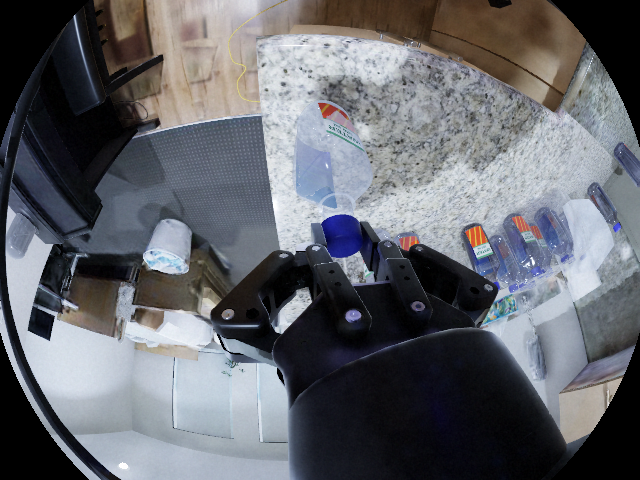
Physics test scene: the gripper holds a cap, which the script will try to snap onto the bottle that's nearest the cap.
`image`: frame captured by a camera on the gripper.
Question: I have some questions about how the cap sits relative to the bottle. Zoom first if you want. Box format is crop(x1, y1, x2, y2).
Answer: crop(290, 180, 390, 280)
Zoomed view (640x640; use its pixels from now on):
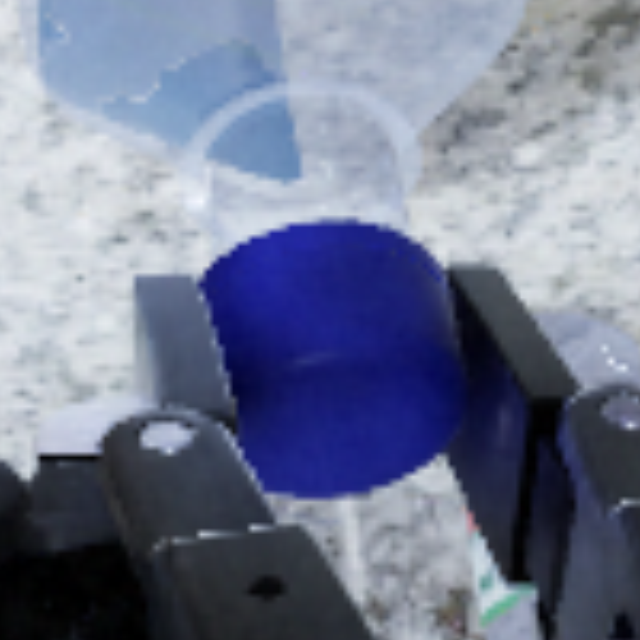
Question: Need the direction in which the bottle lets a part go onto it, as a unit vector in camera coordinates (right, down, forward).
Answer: [-0.07, -0.83, 0.55]
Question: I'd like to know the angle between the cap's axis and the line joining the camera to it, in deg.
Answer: 51°
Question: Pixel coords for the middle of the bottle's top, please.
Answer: [311, 261]
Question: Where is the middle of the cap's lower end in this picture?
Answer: [316, 307]
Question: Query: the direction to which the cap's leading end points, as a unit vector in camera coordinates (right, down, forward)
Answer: [-0.08, -0.79, 0.60]
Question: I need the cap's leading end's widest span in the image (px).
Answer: 265 px
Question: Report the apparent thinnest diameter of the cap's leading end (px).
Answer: 167 px
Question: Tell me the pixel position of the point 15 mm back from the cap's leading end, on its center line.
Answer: [334, 410]
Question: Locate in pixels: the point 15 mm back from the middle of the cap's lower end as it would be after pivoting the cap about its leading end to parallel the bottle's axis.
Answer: [332, 415]
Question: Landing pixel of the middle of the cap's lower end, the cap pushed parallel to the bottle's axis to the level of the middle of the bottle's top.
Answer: [308, 252]
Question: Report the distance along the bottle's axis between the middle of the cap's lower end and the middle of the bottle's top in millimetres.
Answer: 8.2 mm
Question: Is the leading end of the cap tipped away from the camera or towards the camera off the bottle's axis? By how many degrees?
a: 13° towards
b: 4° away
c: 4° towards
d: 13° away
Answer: b
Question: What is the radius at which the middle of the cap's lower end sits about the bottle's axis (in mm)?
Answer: 2.0 mm
